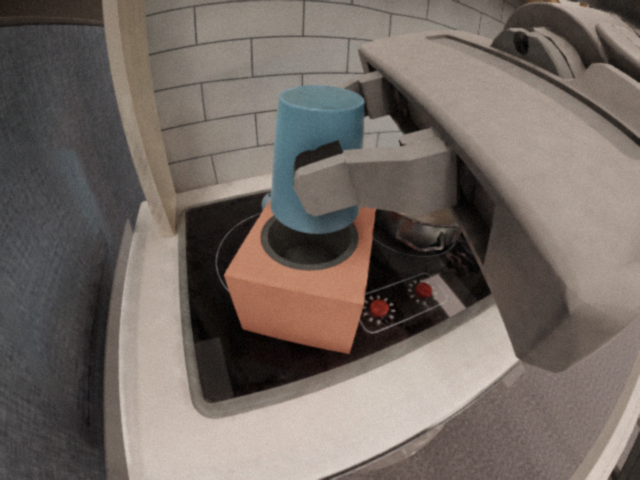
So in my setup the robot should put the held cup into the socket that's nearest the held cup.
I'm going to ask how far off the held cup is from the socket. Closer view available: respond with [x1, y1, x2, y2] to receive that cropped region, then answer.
[200, 20, 490, 310]
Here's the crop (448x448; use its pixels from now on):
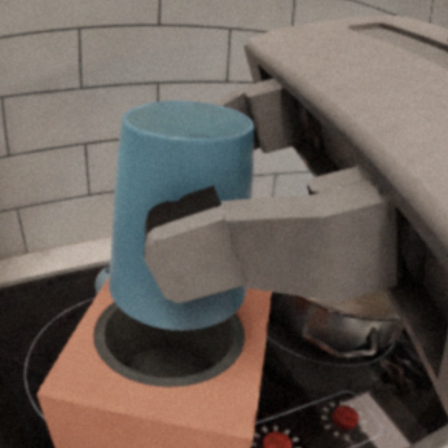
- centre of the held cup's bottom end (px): x=178, y=281
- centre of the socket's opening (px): x=169, y=330
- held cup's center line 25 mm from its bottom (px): x=182, y=211
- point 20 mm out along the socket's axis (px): x=169, y=281
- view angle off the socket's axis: 49 degrees
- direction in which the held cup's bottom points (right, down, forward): [-0.06, 0.68, 0.73]
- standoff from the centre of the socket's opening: 0.0198 m
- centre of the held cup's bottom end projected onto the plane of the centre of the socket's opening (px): x=176, y=330
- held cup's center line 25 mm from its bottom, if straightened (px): x=180, y=208

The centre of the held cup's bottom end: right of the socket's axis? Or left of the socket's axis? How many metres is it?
0.0025 m right

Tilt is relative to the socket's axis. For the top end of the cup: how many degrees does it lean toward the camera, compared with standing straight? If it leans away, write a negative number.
+5°

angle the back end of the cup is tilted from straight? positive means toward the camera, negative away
+5°
